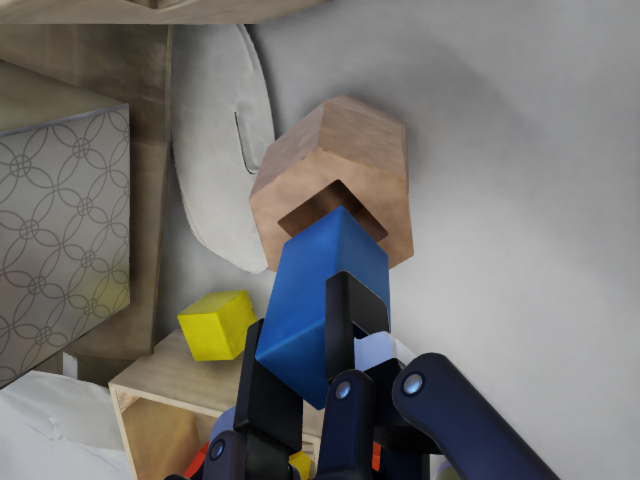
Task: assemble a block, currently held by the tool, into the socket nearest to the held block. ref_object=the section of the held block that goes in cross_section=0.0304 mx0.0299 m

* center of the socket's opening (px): (333, 228)
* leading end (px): (336, 249)
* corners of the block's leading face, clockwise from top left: (282, 243), (341, 203), (390, 256), (331, 290)
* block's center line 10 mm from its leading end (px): (334, 265)
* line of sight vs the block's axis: 36 degrees
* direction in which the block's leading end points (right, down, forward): [0.08, -0.57, 0.82]
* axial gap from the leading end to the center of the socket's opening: 1.2 mm
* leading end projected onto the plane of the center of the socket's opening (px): (336, 247)
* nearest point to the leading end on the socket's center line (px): (332, 230)
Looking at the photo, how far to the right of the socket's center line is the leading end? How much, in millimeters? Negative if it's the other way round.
1.9
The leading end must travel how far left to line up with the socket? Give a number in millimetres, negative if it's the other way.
1.9
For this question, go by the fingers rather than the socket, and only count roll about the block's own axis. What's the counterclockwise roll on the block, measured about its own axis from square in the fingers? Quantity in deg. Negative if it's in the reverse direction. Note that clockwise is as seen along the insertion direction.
0
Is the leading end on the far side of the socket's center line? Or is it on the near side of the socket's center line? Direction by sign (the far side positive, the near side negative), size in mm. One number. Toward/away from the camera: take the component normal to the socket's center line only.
8.9
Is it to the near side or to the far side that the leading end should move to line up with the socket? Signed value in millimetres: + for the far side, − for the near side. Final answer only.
-8.9
